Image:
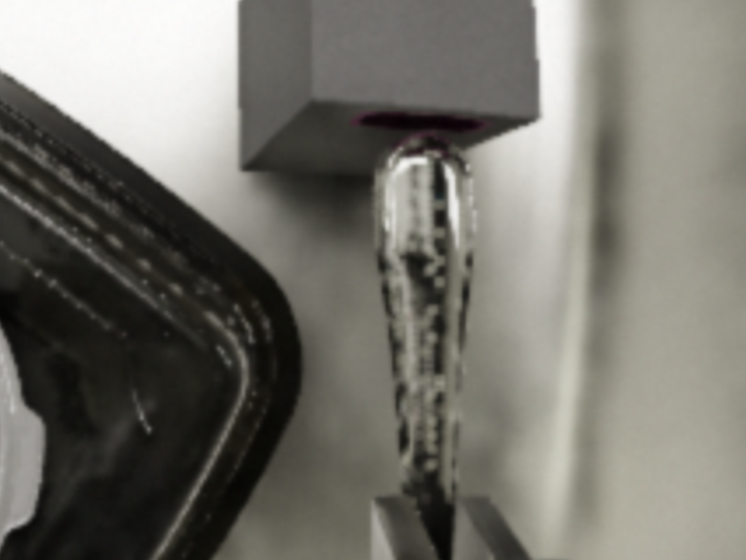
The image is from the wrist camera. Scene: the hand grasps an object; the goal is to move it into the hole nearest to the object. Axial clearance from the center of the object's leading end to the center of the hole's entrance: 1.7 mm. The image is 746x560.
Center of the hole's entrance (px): (422, 122)
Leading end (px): (422, 135)
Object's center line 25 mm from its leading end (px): (426, 258)
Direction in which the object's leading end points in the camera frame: [-0.03, -0.98, -0.20]
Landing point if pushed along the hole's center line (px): (422, 127)
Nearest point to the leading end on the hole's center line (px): (422, 130)
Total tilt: 1°
